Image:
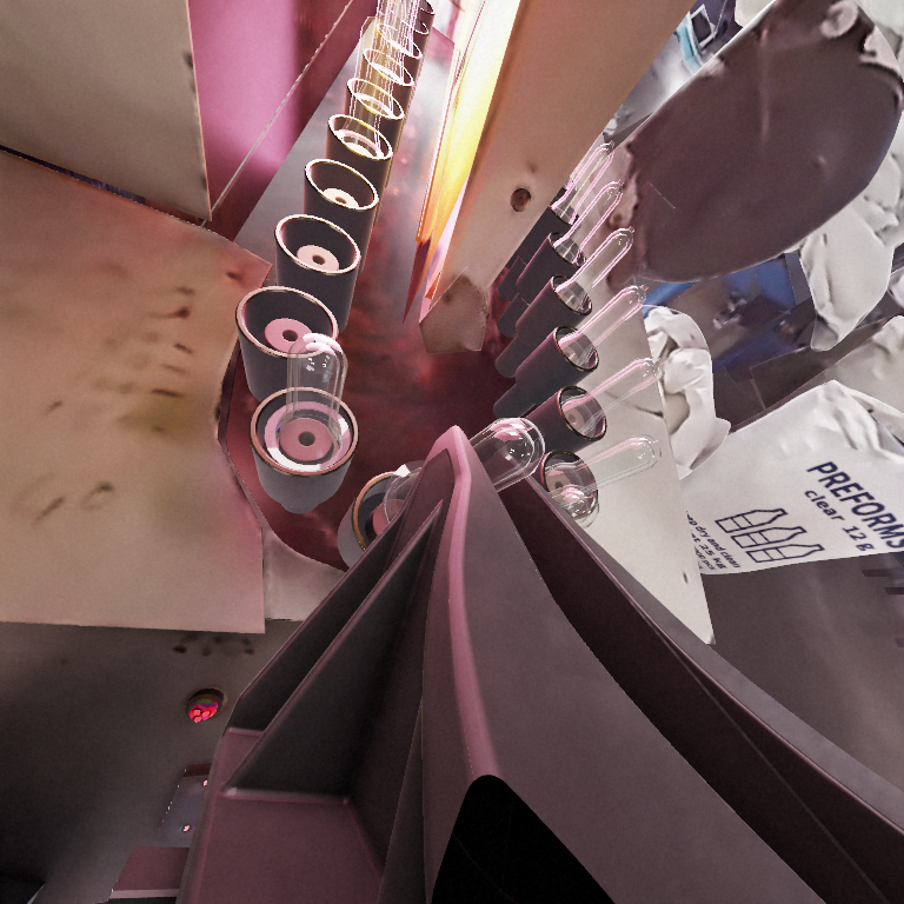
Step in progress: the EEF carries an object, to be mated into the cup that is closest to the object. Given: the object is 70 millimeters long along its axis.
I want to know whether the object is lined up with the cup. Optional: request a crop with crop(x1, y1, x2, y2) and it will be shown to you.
crop(300, 360, 580, 640)
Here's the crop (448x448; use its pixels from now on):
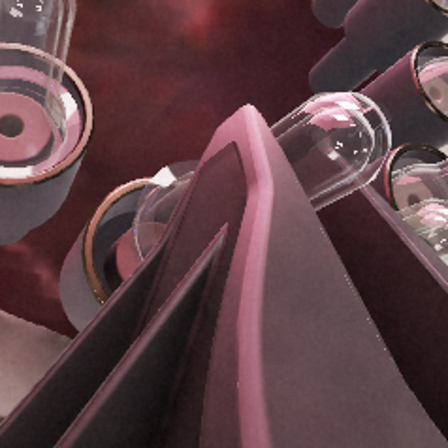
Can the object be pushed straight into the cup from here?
No. Tilt the object's rear end 5 degrees left, pivoting on its leading end. Shift the object 3 mm left. Then push it straight in.
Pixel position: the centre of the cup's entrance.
[163, 250]
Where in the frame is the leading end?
[179, 240]
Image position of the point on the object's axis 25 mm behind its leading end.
[228, 209]
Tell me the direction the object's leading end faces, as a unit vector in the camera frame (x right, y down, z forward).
[-0.50, 0.40, 0.77]
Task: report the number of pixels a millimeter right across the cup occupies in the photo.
3.9
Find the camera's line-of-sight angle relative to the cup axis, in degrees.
21 degrees
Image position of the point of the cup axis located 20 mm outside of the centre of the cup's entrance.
[190, 229]
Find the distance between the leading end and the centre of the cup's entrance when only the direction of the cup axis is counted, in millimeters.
4 mm
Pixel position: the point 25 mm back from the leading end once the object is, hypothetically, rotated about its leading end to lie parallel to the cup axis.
[218, 211]
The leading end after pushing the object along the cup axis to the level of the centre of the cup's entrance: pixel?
[174, 244]
